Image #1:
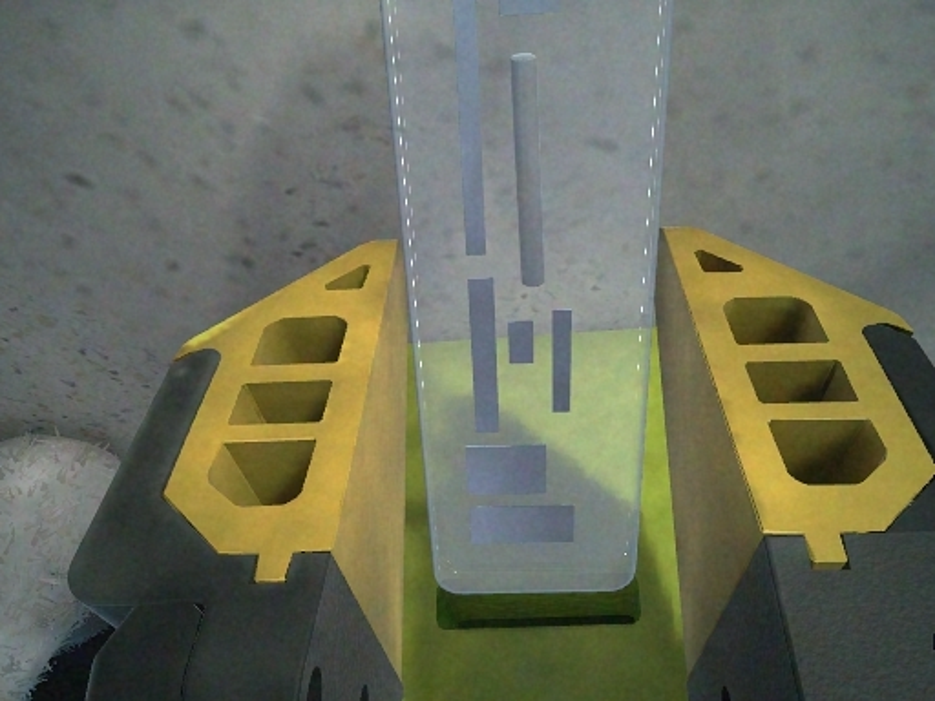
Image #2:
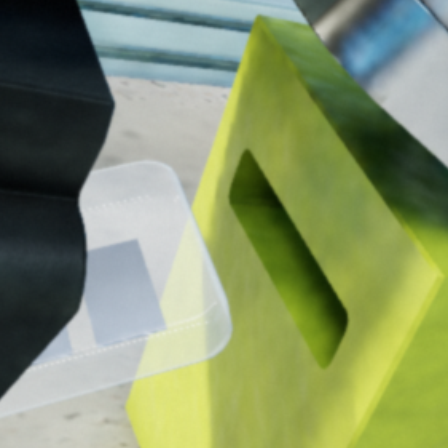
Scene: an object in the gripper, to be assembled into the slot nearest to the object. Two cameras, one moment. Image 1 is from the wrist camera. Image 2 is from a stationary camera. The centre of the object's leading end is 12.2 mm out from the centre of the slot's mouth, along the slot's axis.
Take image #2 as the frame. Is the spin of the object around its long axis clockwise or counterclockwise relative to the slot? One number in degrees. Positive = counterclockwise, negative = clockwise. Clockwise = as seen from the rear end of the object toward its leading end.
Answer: 1
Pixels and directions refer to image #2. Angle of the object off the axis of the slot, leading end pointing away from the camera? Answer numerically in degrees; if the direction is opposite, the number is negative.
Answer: -18
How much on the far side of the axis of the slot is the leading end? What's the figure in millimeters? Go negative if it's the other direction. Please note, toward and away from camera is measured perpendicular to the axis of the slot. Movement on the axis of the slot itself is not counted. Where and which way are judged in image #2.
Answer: 0
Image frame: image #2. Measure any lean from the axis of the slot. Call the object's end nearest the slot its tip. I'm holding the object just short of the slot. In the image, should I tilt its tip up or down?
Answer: Down
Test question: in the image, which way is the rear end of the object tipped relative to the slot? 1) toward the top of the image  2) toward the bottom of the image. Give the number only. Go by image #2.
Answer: 2
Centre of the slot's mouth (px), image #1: (536, 601)
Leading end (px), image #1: (534, 582)
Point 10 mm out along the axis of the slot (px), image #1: (533, 584)
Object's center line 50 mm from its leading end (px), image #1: (530, 360)
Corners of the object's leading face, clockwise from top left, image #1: (445, 570), (622, 566), (627, 594), (443, 598)
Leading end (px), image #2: (203, 245)
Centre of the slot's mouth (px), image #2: (282, 252)
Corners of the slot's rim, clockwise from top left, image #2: (245, 143), (351, 319), (324, 376), (226, 198)
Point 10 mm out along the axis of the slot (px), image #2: (219, 249)
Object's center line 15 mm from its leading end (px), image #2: (93, 272)
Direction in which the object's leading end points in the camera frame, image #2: [0.92, -0.27, 0.28]
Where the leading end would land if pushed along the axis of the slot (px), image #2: (282, 249)
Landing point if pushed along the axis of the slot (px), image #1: (538, 602)
